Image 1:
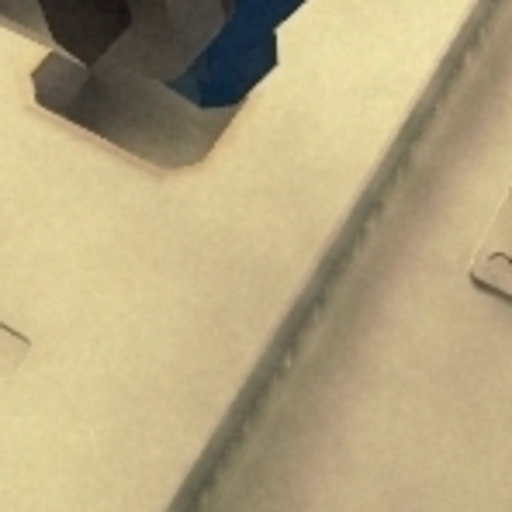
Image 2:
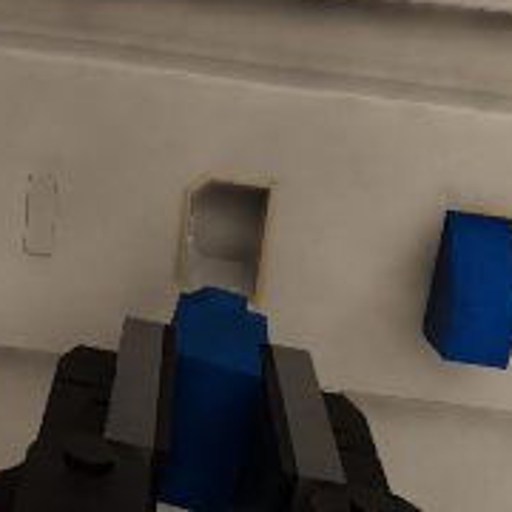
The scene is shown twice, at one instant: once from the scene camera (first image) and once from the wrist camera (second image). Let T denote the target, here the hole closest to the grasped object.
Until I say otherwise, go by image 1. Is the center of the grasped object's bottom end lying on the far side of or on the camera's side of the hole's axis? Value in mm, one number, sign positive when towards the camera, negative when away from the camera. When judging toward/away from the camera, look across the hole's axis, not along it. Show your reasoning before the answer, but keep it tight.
Image 1: leading end at x=179, y=47, hole at x=132, y=94
Image 2: leading end at x=202, y=339, hole at x=224, y=242
Let g be the gap along the axis, d the offset away from image 1's camera, and s the offset to the right in image 1
s ≈ 4.7 mm
In image 1 it looks 3.7 mm out along the axis: 0.54 g + 0.84 d - 0.03 s = 3.7
In image 2 it looks 13.9 mm out along the axis: 0.5 g - 0.48 d + 0.72 s = 13.9
Solving: g = 15.7 mm, d = -5.5 mm
So: 5.5

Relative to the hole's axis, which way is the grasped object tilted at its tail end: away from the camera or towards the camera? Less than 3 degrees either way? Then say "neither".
Away

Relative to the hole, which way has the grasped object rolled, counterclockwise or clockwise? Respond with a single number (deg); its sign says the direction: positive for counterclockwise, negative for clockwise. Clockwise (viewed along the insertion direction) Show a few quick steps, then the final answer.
Across its leading end, its midline runs from x=148, y=75 to x=209, y=19
Matched to the hole, that would run from x=155, y=78 to x=202, y=16
So it's rolled about 11° clockwise
So: -11

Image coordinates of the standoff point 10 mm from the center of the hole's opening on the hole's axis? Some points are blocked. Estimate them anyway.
x=126, y=37

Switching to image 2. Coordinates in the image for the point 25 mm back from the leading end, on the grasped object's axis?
x=201, y=434

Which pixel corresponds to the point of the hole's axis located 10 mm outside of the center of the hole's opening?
x=221, y=277

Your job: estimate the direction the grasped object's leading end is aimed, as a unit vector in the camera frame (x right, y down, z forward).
[0.05, -0.34, 0.94]

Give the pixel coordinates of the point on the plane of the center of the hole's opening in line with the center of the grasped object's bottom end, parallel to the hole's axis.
x=208, y=281

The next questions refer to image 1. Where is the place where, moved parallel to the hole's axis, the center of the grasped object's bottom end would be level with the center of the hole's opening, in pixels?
x=185, y=138
